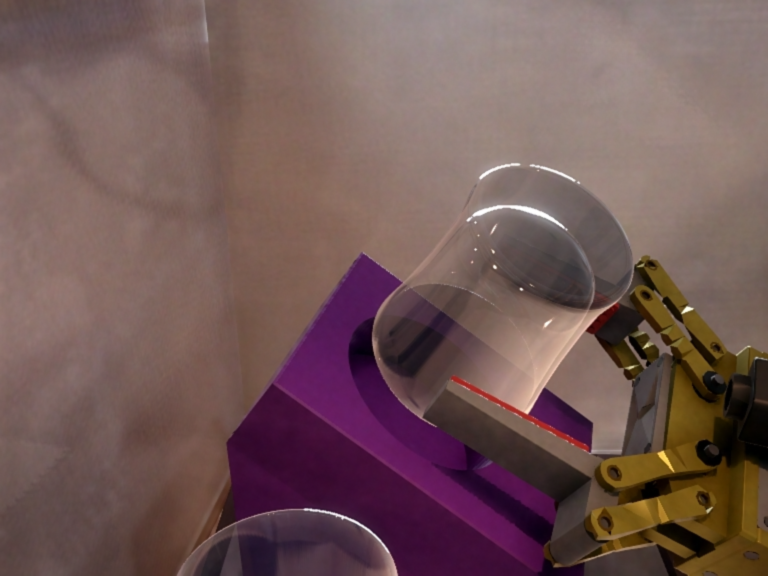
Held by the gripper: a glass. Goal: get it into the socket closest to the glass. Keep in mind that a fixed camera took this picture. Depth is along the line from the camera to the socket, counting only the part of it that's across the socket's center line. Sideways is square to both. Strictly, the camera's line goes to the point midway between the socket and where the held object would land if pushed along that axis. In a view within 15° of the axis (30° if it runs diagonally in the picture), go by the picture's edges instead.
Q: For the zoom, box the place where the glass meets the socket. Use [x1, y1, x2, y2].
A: [190, 126, 640, 576]
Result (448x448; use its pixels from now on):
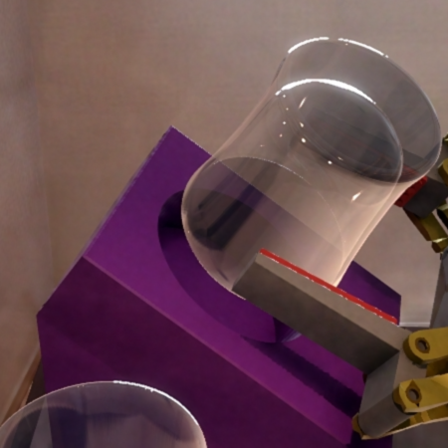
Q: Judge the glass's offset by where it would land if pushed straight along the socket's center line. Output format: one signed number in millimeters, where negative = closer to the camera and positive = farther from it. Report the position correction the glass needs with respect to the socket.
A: -3.7
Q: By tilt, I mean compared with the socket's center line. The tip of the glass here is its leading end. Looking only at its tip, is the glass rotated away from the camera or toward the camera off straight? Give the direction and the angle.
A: Away from the camera, 18°
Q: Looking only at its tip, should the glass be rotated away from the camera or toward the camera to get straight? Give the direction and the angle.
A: Toward the camera, 18°
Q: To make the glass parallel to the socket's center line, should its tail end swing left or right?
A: right
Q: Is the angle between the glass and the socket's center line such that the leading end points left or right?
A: right
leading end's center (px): (265, 227)
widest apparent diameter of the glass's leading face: 181 px
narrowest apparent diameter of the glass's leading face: 137 px
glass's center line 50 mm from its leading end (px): (318, 159)
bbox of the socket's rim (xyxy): [157, 188, 313, 342]
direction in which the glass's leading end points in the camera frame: [-0.33, 0.58, 0.75]
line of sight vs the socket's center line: 55°
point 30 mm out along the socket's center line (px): (280, 217)
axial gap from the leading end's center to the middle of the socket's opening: 0.0192 m
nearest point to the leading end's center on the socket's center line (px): (264, 233)
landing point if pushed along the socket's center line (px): (239, 254)
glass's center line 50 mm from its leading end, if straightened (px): (340, 148)
